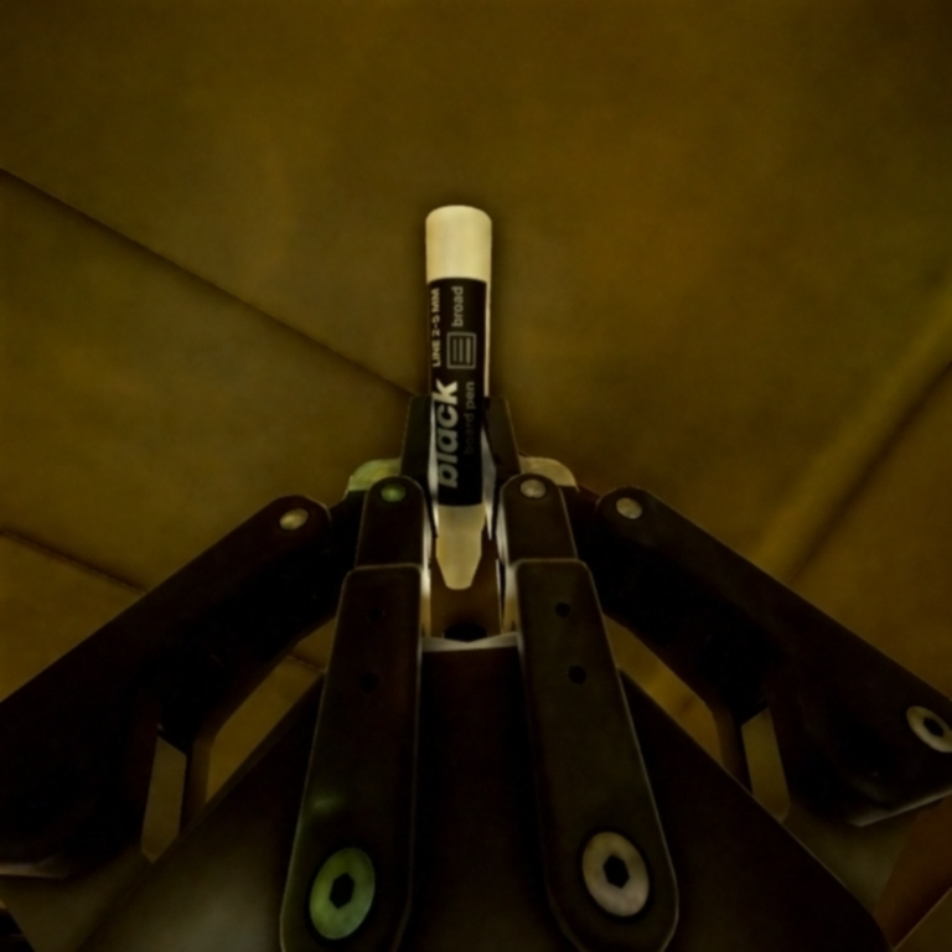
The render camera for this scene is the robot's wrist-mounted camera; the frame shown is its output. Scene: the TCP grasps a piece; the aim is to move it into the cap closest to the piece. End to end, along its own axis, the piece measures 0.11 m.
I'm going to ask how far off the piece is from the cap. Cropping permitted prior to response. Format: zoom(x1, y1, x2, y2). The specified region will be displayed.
zoom(360, 400, 630, 670)
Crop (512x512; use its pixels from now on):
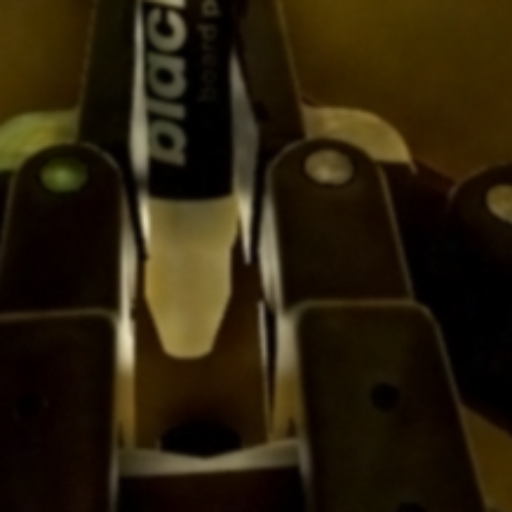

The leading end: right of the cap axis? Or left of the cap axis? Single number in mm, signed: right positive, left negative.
-2.4

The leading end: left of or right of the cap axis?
Left

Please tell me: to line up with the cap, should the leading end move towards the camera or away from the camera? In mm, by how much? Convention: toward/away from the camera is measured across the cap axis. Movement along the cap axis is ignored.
Towards, 1.8 mm

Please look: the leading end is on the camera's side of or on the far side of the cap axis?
Far side

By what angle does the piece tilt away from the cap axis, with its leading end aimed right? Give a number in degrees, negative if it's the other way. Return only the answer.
0
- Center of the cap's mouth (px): (200, 444)
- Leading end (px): (187, 347)
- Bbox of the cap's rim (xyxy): [159, 422, 242, 468]
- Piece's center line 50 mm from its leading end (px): (187, 60)
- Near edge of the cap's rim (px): (201, 468)
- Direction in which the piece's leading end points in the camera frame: [-0.01, 0.98, 0.18]
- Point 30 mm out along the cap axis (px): (202, 281)
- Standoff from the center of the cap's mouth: 17.4 mm
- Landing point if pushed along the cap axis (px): (187, 438)
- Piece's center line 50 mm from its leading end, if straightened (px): (188, 60)
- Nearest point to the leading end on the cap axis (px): (201, 351)
